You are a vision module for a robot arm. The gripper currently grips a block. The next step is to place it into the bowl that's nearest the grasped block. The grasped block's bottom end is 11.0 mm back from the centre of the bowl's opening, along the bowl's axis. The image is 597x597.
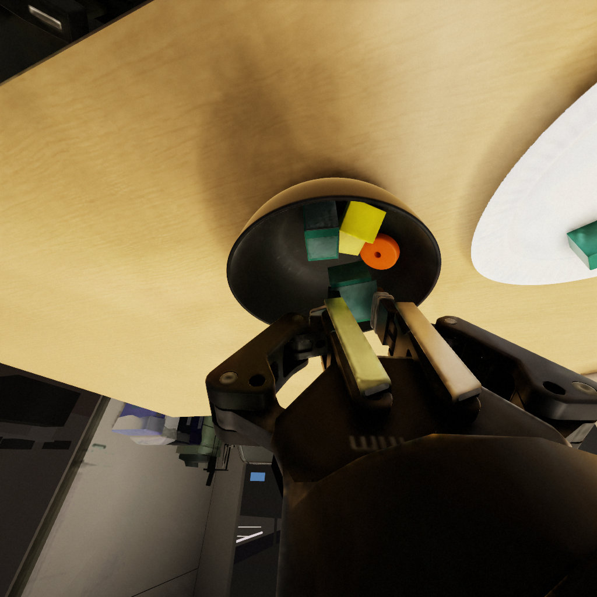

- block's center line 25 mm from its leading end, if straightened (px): [351, 311]
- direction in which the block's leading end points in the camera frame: [0.05, -0.49, 0.87]
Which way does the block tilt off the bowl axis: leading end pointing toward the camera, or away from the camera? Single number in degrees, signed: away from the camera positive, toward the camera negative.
24
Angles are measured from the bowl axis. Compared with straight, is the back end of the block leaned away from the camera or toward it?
Toward the camera
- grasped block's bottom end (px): [348, 284]
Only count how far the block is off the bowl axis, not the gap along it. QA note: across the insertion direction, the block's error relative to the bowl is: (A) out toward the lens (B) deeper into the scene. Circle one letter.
A
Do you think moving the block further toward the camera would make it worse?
Yes
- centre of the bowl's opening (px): [329, 289]
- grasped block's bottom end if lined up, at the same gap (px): [330, 299]
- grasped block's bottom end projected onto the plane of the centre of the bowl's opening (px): [347, 273]
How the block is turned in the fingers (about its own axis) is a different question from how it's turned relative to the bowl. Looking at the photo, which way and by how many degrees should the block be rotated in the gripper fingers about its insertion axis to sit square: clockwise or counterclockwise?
clockwise, 14°
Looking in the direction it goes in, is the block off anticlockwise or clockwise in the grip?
anticlockwise
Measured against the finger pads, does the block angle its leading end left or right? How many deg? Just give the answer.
right, 1°
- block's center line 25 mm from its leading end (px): [353, 300]
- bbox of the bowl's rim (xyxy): [229, 200, 436, 335]
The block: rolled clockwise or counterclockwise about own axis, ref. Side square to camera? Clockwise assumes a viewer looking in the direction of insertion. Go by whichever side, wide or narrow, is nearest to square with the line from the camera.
clockwise
